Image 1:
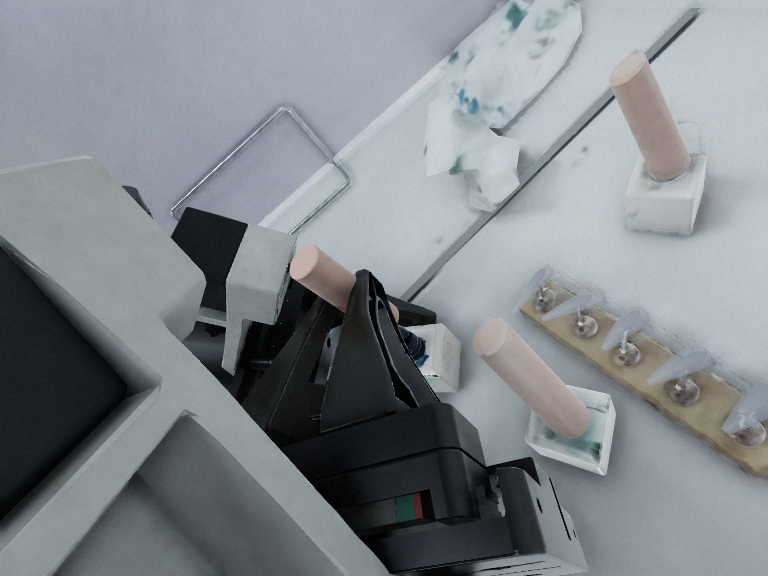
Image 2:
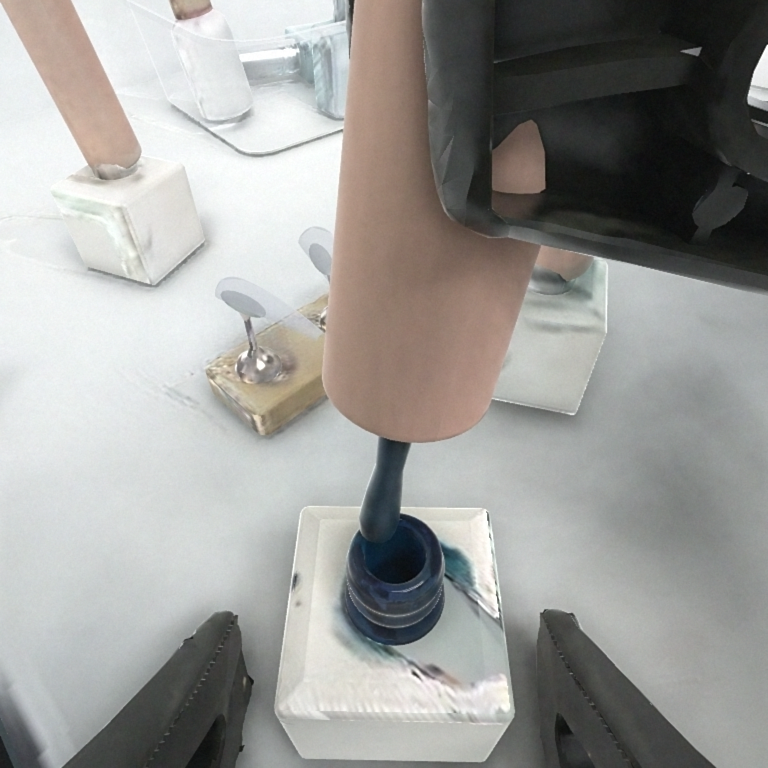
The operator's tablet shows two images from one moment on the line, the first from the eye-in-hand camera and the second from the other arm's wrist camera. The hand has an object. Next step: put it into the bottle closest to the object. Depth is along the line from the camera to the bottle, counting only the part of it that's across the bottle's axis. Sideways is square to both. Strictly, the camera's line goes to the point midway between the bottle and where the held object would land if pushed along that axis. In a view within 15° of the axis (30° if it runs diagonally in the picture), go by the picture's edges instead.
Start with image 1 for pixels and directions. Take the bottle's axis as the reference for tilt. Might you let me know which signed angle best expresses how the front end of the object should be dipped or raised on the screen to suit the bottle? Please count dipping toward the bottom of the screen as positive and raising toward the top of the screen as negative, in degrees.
+3°
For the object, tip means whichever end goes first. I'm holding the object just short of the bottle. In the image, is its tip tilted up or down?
Up
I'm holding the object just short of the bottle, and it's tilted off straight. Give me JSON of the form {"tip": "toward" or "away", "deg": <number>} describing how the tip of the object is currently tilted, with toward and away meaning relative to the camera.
{"tip": "away", "deg": 8}
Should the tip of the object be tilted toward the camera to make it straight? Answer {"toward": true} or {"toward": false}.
{"toward": true}
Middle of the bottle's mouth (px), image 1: (403, 339)
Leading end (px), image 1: (405, 334)
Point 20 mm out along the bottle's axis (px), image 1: (383, 323)
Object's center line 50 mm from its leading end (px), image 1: (356, 298)
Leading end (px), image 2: (376, 532)
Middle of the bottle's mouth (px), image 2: (395, 550)
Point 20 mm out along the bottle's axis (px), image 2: (396, 452)
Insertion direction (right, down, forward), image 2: [0.01, 0.68, 0.73]
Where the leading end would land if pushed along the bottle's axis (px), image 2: (376, 536)
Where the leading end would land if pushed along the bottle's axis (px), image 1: (406, 335)
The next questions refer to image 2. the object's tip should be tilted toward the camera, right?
no
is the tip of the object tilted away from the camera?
no
